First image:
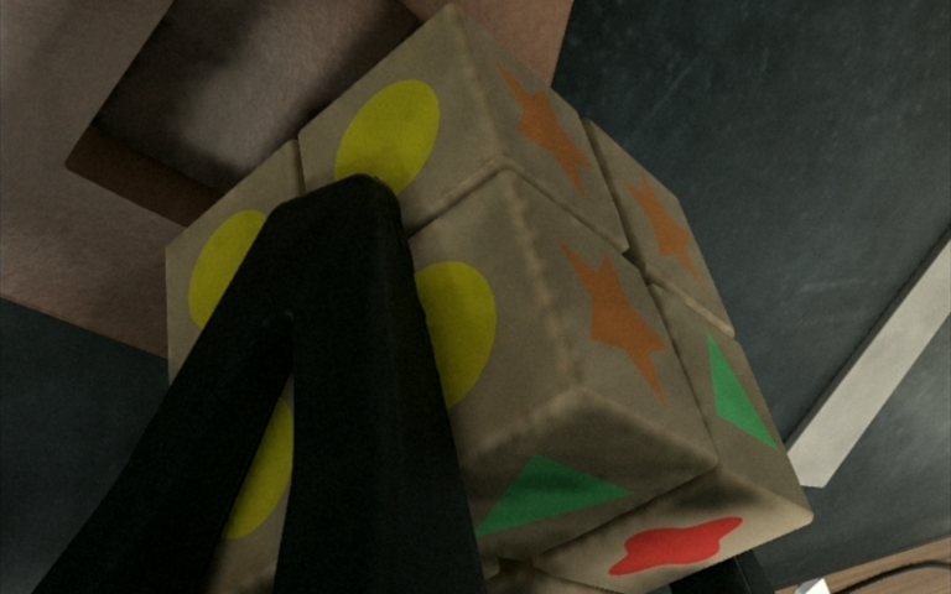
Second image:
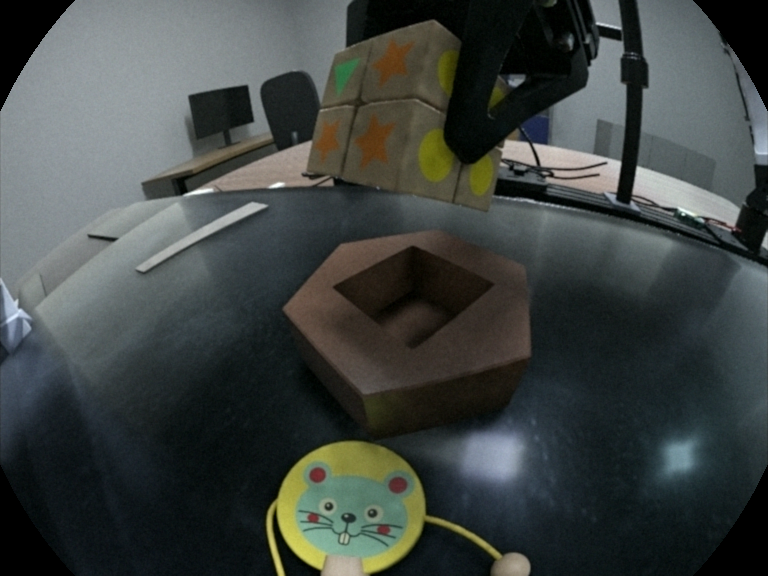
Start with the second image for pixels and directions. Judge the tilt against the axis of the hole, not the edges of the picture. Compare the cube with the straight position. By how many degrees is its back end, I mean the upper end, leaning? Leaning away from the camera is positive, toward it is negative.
+18°

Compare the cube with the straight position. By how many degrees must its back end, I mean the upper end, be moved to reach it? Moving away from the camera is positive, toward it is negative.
-18°

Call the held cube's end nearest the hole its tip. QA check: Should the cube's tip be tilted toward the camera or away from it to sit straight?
The tip should be tilted 18° away from the camera.

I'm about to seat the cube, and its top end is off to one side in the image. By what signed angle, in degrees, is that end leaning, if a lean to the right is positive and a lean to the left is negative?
16°

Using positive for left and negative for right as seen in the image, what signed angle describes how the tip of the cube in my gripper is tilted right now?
16°

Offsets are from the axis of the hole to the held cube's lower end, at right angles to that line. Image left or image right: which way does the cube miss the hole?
Image left

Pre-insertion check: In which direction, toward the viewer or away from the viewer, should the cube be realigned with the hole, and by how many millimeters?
Away from the viewer, 1.8 mm

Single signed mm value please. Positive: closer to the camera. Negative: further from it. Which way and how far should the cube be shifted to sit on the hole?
-1.8

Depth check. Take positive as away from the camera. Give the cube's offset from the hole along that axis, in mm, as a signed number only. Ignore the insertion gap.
-1.8
